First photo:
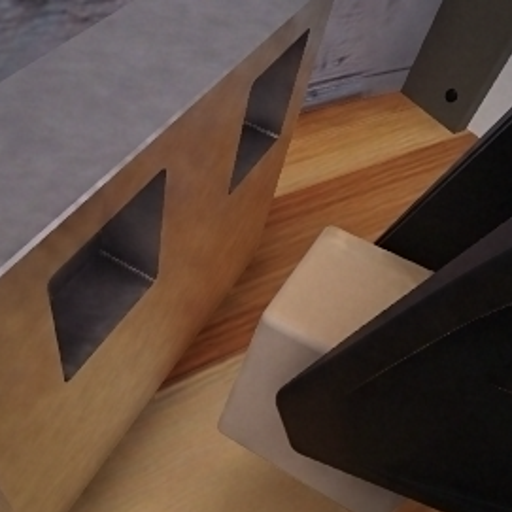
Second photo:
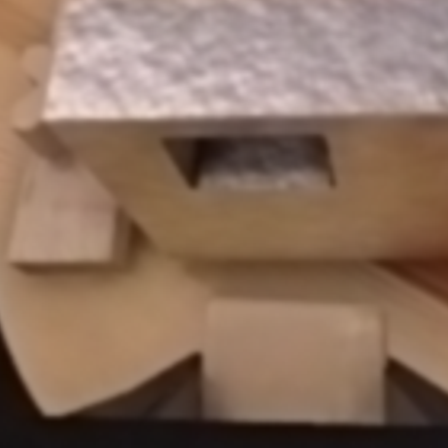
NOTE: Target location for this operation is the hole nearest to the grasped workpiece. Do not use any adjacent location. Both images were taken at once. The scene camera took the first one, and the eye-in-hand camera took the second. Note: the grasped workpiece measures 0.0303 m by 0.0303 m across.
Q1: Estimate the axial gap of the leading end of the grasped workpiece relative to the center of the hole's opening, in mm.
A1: 27.9

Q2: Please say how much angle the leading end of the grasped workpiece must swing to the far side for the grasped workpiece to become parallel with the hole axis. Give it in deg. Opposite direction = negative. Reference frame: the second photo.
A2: -1

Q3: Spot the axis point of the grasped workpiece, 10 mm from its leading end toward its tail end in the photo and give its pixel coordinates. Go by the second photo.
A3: (287, 379)

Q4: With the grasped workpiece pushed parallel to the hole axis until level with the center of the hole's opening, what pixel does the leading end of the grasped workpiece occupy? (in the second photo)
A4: (292, 164)

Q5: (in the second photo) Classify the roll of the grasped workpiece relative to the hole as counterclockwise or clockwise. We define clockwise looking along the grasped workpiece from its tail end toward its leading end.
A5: Clockwise

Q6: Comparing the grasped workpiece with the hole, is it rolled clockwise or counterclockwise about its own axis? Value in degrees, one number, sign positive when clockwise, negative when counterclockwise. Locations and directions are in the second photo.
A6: +12

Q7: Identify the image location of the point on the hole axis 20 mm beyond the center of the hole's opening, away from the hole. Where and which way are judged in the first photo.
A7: (210, 333)

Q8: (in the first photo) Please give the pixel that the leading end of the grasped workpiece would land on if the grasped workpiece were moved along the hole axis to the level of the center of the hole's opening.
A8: (139, 254)

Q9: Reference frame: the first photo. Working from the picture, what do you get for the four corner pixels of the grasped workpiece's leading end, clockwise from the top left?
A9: (329, 219), (276, 334), (211, 432), (261, 311)

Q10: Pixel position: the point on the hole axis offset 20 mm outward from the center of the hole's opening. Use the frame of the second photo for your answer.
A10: (247, 270)

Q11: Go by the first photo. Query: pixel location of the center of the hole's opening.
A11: (114, 279)

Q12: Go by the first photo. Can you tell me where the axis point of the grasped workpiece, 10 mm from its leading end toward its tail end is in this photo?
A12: (322, 353)

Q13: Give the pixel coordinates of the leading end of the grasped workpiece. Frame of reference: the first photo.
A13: (270, 325)

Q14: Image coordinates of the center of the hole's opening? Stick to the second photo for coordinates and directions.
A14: (252, 164)

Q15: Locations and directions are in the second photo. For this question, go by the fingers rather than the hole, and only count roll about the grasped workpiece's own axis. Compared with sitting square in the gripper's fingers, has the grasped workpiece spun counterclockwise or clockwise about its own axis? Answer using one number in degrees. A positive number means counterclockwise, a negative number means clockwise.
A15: -6

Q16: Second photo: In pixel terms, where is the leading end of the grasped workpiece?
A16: (289, 316)

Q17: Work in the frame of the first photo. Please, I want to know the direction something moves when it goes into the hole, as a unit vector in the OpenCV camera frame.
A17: [-0.85, -0.47, 0.25]
